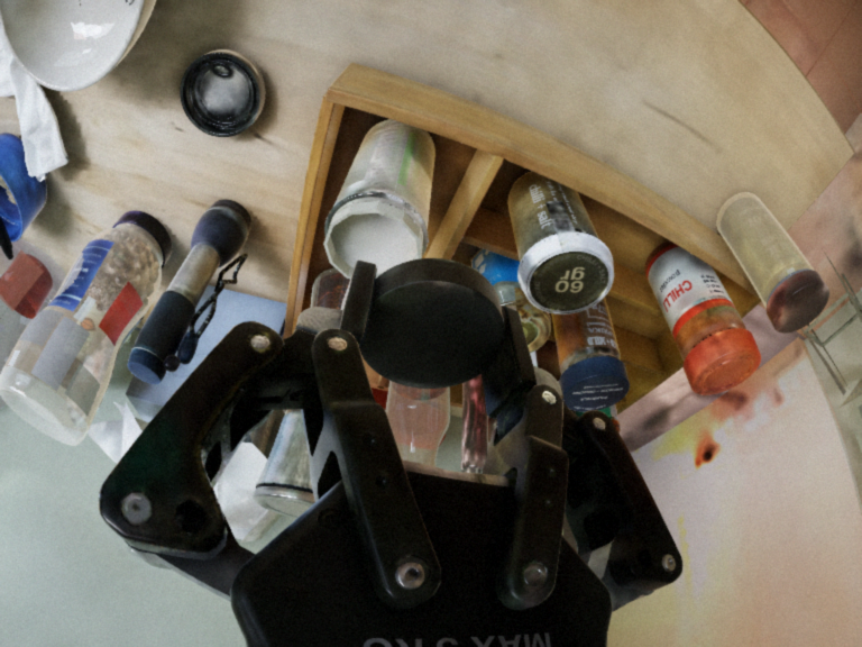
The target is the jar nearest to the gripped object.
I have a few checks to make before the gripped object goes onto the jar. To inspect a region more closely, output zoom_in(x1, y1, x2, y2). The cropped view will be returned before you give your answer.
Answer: zoom_in(200, 70, 600, 470)
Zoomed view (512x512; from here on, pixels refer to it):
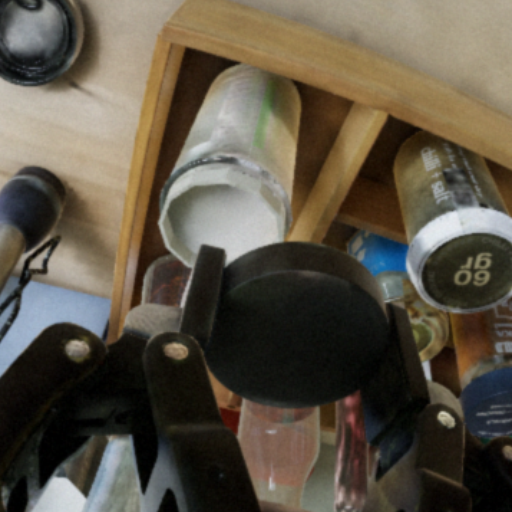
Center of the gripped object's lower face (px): (294, 318)
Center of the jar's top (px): (220, 232)
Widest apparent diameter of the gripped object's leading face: 180 px
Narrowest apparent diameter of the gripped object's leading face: 138 px
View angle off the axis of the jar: 41°
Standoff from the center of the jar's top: 43 mm
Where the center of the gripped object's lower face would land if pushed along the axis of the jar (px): (301, 220)
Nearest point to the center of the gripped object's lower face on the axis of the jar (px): (198, 328)
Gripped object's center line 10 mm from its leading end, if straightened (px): (293, 346)
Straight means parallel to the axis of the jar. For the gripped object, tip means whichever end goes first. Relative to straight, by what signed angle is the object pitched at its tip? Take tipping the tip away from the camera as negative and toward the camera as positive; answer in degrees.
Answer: -8°
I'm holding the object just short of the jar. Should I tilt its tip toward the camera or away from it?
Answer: Toward the camera.
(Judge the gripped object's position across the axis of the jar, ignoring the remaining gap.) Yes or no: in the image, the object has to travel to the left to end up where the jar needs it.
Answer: Yes
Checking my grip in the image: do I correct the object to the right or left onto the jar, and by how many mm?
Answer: Left, 27 mm
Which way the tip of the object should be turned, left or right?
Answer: It should be turned to the right.
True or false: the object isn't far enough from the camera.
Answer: True
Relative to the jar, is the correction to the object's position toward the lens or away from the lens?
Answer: Away from the lens
